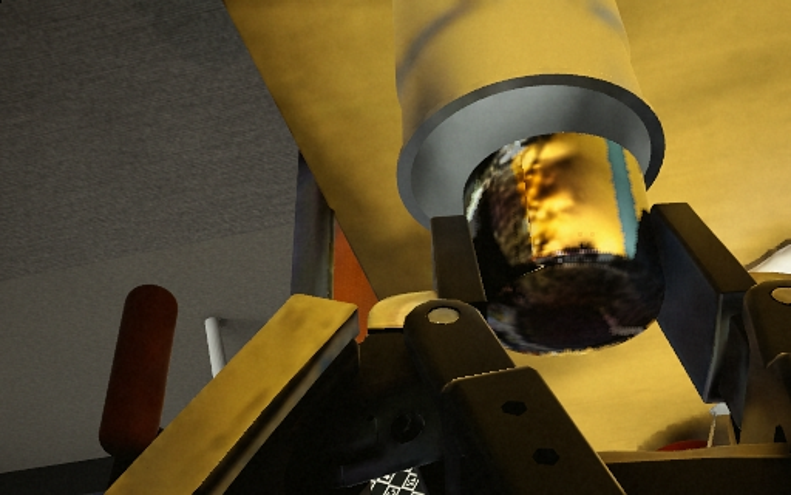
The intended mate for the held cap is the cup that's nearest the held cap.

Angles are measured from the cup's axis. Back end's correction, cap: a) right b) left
a
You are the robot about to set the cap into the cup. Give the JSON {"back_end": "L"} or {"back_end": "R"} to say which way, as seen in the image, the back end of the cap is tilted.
{"back_end": "L"}
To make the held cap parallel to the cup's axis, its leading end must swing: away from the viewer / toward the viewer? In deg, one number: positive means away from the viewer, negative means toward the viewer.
-0.8
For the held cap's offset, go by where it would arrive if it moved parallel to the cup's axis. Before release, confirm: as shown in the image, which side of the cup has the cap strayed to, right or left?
Right
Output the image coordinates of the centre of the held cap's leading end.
(551, 190)
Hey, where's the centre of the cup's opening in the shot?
(528, 169)
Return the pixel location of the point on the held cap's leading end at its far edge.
(560, 241)
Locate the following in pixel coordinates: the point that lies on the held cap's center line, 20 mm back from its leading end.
(561, 268)
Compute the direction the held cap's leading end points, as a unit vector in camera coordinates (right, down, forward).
[0.00, -0.81, 0.58]
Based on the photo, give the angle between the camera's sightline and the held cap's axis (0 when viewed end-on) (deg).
51.4
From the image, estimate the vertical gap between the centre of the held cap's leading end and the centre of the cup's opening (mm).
7.2
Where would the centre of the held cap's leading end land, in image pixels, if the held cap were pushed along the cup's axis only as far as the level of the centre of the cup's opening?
(546, 164)
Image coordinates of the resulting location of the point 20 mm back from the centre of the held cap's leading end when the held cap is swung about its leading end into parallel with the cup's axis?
(567, 268)
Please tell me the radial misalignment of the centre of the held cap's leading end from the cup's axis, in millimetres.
3.9
